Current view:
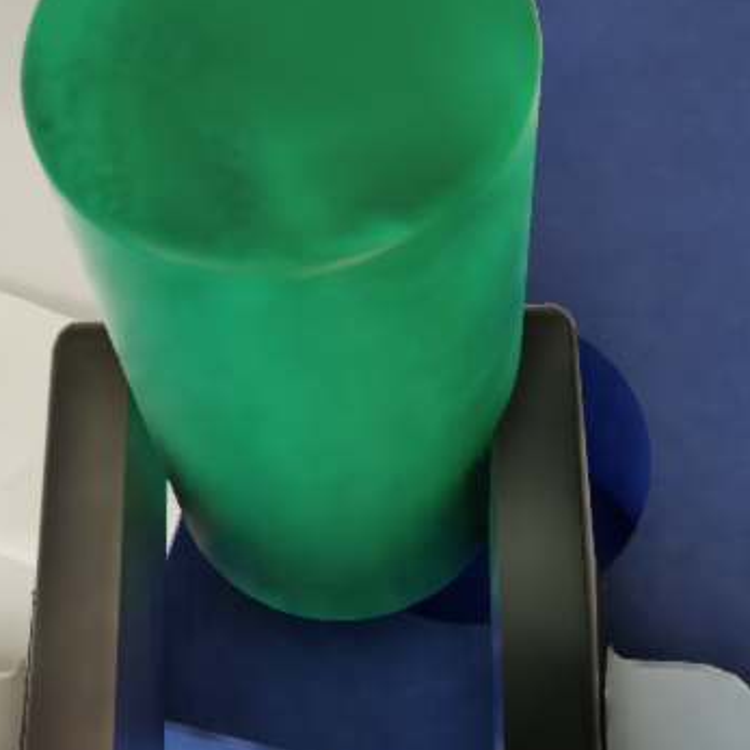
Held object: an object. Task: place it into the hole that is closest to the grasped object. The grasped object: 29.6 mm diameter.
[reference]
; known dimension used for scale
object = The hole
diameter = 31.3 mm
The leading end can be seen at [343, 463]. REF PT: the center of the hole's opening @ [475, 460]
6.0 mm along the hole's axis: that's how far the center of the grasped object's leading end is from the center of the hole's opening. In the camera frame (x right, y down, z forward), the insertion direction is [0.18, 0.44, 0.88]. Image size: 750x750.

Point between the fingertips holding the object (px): [319, 356]
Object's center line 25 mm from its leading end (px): [320, 330]
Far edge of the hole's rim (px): [430, 317]
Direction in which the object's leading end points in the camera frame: [0.09, 0.43, 0.90]
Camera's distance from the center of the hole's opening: 15.1 cm
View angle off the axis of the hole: 25°
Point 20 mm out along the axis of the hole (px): [454, 357]
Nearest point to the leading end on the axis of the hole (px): [469, 431]
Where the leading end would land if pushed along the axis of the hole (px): [353, 490]
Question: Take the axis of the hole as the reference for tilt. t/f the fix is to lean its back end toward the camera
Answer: false
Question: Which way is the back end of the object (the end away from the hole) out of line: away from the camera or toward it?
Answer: Toward it
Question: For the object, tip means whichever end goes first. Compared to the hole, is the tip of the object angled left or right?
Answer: Left.
